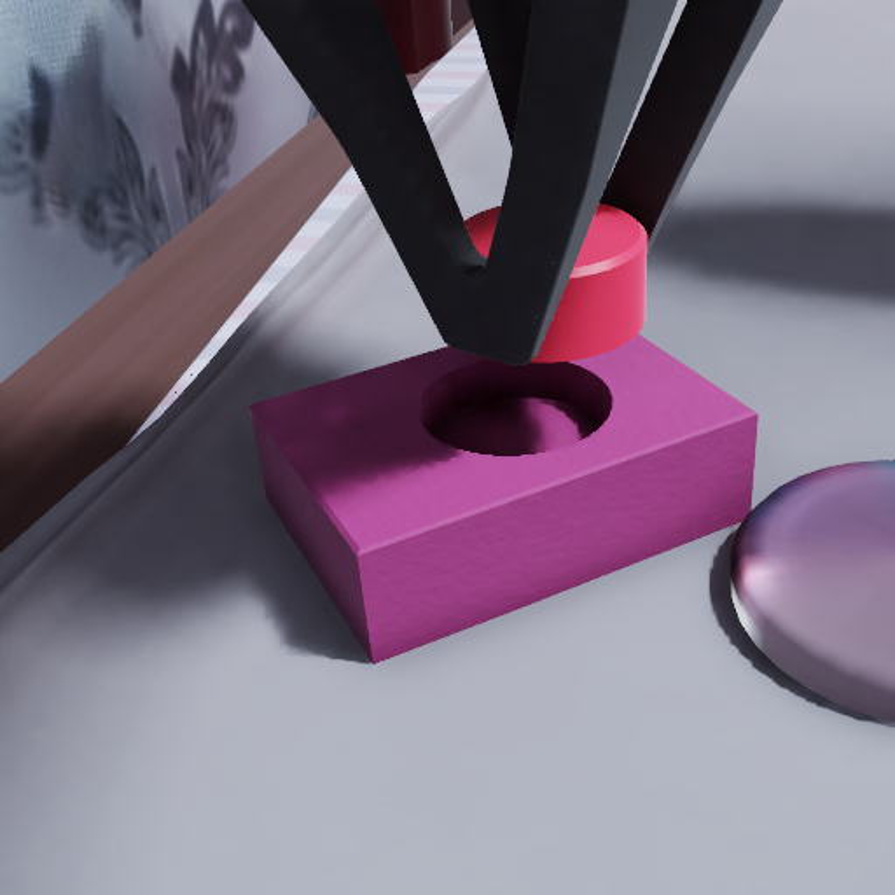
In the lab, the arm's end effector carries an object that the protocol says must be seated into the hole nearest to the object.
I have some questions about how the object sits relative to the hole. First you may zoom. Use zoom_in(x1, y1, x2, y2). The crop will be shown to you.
zoom_in(395, 150, 895, 650)
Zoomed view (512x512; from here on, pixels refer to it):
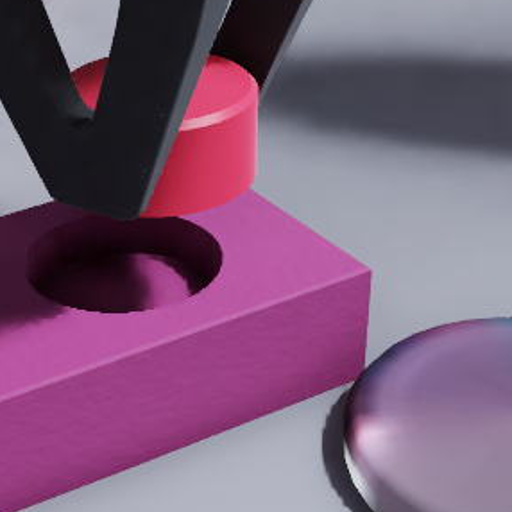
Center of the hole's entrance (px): (122, 258)
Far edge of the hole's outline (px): (121, 211)
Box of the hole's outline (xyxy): [23, 211, 222, 312]
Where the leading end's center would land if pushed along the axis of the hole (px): (159, 260)
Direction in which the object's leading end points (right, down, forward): [0.07, 0.84, 0.53]

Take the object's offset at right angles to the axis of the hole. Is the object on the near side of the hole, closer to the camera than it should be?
Yes

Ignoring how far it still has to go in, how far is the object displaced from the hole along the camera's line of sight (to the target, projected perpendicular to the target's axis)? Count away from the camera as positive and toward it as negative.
-1 mm
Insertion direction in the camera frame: [0.08, 0.84, 0.54]

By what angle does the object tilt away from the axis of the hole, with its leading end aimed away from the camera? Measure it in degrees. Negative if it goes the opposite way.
0
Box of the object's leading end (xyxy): [59, 130, 256, 217]
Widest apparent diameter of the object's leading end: 197 px
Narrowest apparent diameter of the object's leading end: 86 px
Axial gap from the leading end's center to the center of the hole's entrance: 16 mm
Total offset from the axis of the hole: 6 mm
